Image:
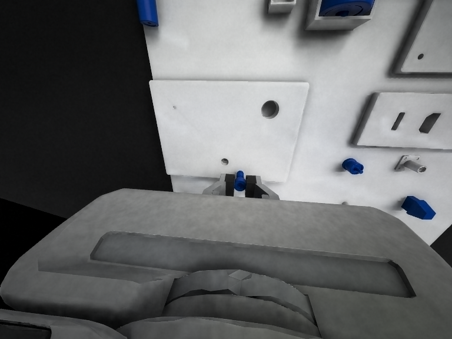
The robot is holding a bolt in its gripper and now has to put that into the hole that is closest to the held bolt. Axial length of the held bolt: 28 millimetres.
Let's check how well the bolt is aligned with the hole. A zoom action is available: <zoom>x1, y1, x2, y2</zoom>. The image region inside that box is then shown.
<zoom>190, 120, 290, 220</zoom>
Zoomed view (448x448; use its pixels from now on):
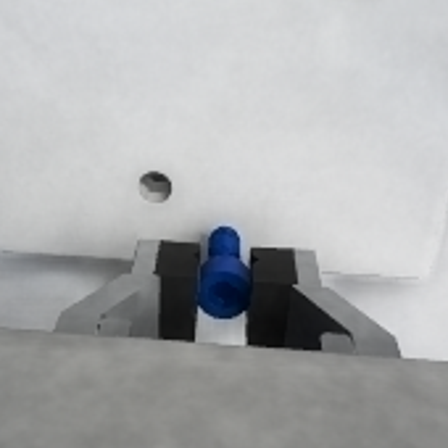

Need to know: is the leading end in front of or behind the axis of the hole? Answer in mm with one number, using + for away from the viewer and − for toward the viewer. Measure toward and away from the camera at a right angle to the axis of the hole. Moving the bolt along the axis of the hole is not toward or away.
9.3

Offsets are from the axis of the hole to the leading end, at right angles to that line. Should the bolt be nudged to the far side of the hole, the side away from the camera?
No

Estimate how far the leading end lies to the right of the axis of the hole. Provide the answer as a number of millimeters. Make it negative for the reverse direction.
20.1

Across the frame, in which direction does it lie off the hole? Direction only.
right

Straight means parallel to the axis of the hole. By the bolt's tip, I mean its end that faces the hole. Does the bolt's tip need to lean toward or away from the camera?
It needs to lean toward the camera.

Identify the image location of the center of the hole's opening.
(154, 188)

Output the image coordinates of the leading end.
(224, 240)

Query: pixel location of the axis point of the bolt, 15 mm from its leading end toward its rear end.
(224, 267)

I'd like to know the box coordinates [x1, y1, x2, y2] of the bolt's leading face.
[209, 226, 240, 254]

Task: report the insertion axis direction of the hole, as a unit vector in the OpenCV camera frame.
[0.10, -0.46, 0.88]

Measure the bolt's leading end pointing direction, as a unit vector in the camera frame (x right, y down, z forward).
[0.10, -0.41, 0.91]

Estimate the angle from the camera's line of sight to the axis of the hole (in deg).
26

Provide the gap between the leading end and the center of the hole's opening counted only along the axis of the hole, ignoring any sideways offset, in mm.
6.0

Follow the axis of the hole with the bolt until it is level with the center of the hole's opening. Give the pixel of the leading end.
(225, 229)

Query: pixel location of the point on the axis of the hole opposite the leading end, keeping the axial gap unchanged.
(151, 197)

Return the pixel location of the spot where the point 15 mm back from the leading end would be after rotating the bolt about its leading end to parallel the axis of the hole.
(223, 270)

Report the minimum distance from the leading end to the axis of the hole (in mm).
22.1
